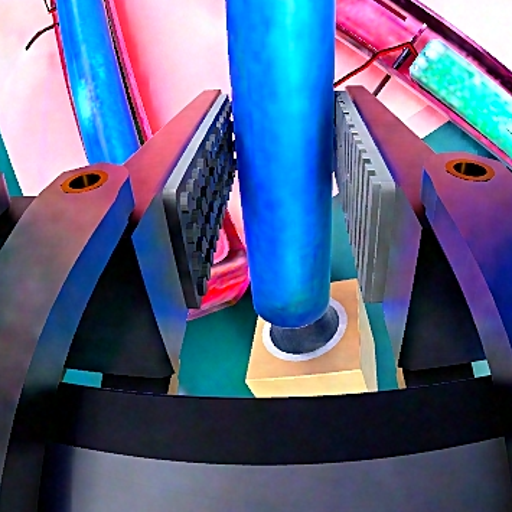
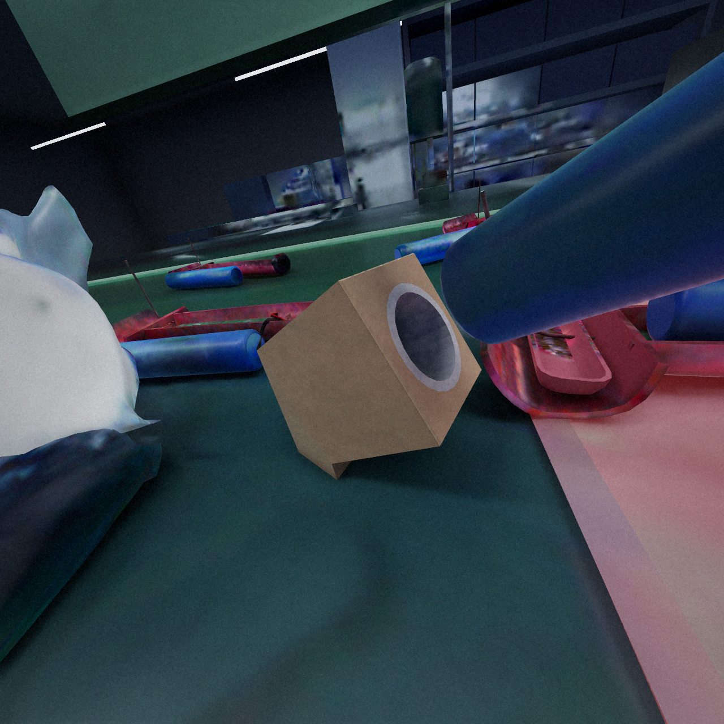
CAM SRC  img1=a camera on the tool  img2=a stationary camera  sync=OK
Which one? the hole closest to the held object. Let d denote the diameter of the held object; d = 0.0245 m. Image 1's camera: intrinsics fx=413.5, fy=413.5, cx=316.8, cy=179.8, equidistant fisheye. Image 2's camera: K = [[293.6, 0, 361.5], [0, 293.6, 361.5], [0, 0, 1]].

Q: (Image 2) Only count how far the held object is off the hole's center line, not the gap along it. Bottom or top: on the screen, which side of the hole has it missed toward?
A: top
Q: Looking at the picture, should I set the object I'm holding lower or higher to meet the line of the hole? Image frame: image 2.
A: lower
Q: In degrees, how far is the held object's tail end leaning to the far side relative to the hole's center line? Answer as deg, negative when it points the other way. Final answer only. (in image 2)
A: -14.0
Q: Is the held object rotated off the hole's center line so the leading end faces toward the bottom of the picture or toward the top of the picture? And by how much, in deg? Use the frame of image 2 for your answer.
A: 2.5° up
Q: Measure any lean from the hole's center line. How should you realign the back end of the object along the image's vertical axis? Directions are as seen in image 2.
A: Tilt it up
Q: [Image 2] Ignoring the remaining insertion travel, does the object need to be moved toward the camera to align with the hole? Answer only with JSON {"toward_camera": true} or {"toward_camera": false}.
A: {"toward_camera": false}
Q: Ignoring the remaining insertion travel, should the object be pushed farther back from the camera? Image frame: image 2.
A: Yes.
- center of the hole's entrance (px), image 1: [303, 325]
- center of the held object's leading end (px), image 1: [291, 303]
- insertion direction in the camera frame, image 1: [0.24, 0.85, 0.47]
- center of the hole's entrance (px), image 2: [427, 335]
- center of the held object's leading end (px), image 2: [474, 294]
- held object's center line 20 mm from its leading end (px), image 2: [570, 248]
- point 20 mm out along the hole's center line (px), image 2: [500, 300]
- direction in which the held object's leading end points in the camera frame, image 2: [-0.51, 0.21, 0.83]
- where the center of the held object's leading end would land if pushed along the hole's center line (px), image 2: [419, 323]
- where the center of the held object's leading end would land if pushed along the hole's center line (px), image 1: [304, 333]
